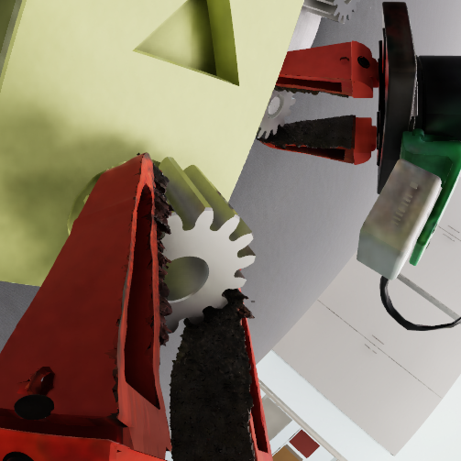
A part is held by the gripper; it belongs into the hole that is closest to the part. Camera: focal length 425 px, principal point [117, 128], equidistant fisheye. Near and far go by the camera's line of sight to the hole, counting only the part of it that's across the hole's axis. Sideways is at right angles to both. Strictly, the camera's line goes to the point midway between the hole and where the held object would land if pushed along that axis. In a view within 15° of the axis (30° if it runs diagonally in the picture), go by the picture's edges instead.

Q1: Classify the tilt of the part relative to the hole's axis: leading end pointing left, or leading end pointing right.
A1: right

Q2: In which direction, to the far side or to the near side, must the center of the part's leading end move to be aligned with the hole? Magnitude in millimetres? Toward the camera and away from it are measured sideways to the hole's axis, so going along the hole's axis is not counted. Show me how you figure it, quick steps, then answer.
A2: Leading end at [148, 221], hole at [133, 220]
Gap along the axis ≈ 13.5 mm
Pushed straight in, it lands at [133, 199]
Its miss has a component of 18.1 px to the near side
Scale that way ≈ 2.57 px/mm
Offset = 18.1 / 2.57 = 7.0 mm
So: far side, 7.0 mm

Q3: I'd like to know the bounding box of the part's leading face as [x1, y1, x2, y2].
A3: [74, 156, 214, 275]

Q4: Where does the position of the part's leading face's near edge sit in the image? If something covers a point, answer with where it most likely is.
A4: [115, 168]

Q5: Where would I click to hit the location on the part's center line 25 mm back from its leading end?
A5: [179, 280]

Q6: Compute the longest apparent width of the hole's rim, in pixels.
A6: 133 px

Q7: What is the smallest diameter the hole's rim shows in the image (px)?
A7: 107 px

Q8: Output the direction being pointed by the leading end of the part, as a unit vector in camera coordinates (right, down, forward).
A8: [-0.25, -0.40, 0.88]

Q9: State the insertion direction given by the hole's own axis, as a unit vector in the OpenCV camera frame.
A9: [-0.27, -0.32, 0.91]

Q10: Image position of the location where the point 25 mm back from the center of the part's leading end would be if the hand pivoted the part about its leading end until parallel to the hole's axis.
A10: [181, 273]
